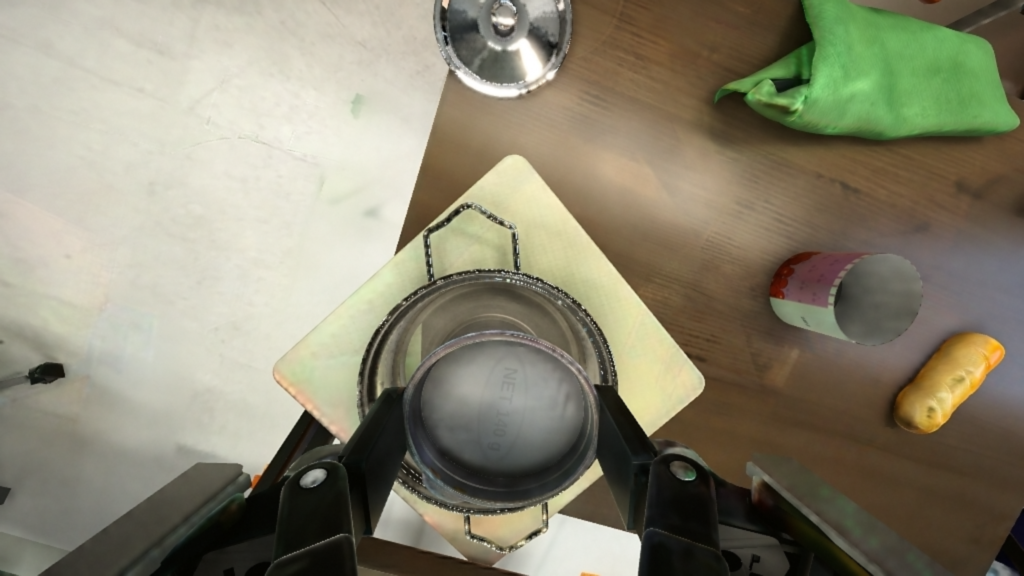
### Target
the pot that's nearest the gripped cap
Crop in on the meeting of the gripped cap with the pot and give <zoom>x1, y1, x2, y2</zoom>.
<zoom>210, 106, 680, 576</zoom>
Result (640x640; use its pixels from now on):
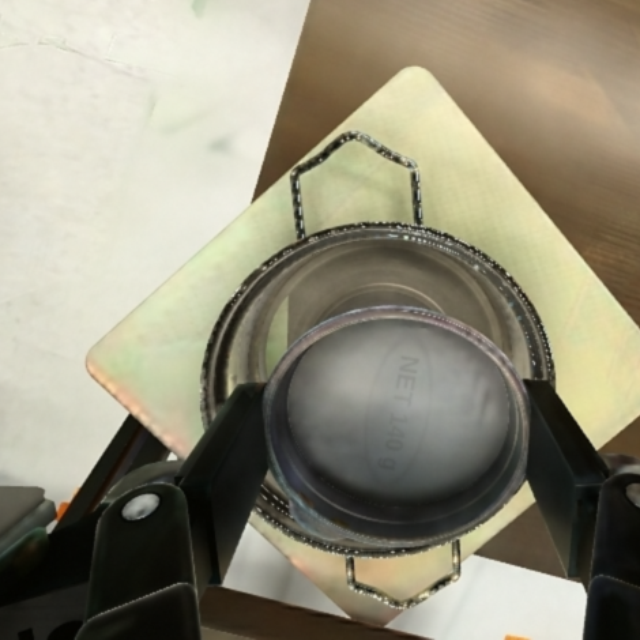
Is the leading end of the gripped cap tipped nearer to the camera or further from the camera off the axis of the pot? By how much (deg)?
Nearer, 7 degrees
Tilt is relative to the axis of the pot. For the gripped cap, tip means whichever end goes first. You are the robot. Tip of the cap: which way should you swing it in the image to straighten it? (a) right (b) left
b
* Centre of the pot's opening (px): (381, 398)
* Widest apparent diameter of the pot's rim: 343 px
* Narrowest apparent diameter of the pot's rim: 322 px
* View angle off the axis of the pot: 26 degrees
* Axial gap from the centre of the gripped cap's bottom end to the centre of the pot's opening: 10.0 mm
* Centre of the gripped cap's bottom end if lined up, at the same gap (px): (380, 415)
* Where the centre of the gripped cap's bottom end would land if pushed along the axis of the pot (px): (396, 397)
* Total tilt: 9 degrees
